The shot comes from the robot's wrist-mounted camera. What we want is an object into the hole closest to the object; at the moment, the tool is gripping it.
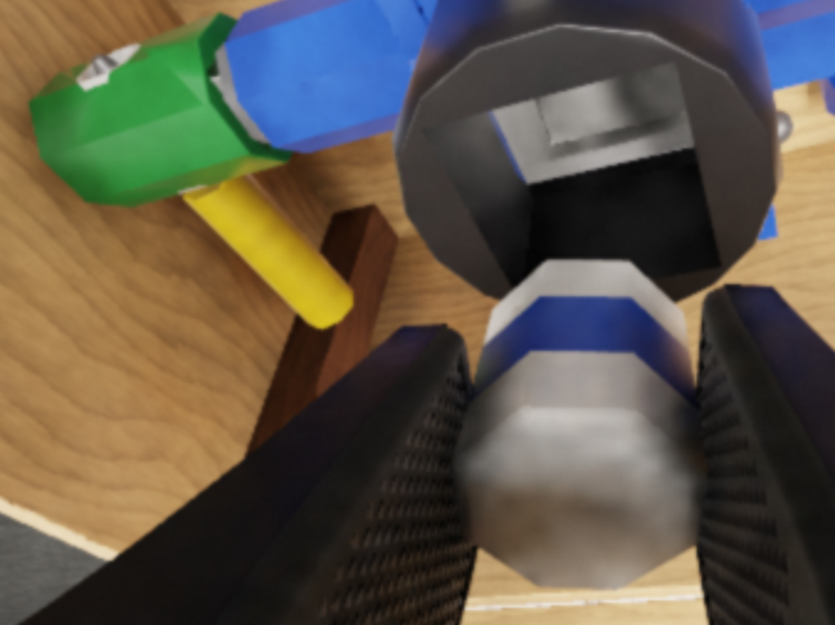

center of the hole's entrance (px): (584, 204)
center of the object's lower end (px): (587, 334)
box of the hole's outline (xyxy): [419, 60, 722, 303]
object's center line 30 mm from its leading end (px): (577, 521)
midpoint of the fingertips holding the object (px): (582, 409)
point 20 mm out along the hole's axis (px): (576, 335)
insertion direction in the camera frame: [0.05, -0.80, 0.60]
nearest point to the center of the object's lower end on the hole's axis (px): (580, 275)
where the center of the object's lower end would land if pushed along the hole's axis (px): (591, 264)
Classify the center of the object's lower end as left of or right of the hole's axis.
right
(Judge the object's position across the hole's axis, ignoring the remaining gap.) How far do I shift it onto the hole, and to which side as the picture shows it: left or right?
1.2 mm to the left
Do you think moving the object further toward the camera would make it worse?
No
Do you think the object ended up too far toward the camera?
No
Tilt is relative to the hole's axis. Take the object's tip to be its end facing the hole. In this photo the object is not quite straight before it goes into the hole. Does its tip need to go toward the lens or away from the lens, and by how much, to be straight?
Toward the lens, 19°
